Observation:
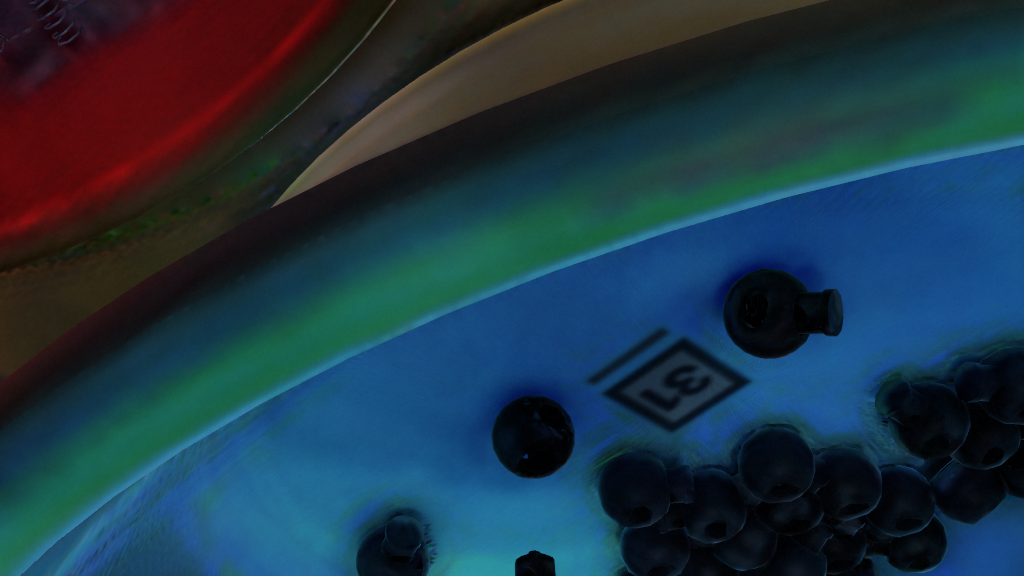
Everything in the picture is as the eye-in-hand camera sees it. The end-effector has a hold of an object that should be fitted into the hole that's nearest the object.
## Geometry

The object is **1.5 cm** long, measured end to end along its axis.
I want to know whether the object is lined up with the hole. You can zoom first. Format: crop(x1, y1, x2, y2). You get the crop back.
crop(450, 396, 630, 576)
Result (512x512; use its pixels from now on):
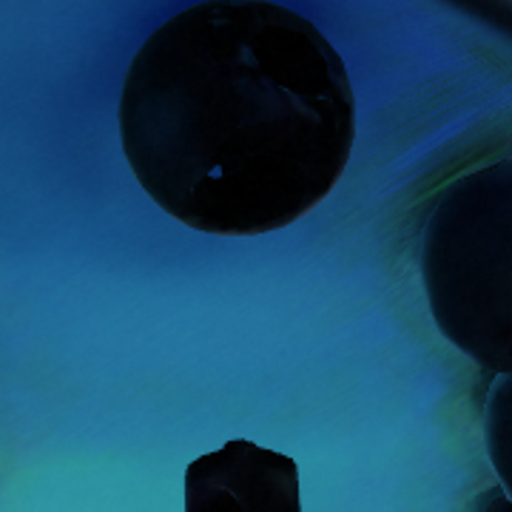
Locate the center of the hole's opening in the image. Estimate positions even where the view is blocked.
(250, 191)
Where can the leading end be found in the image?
(239, 446)
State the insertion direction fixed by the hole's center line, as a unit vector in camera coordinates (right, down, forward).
[-0.14, -0.72, 0.68]
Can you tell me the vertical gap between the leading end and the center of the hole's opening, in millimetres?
18 mm
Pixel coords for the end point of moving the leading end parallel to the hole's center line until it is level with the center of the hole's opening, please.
(202, 234)
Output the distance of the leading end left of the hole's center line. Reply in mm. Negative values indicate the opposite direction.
+4
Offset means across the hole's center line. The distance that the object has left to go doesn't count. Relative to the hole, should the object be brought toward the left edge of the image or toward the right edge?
It should be brought toward the right edge.
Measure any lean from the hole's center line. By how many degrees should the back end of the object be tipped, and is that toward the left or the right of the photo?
6°, toward the right.
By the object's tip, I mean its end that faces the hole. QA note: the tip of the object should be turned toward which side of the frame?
Left
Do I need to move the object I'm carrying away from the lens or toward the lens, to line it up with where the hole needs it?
I need to move it toward the lens.
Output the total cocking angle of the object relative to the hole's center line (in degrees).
7°
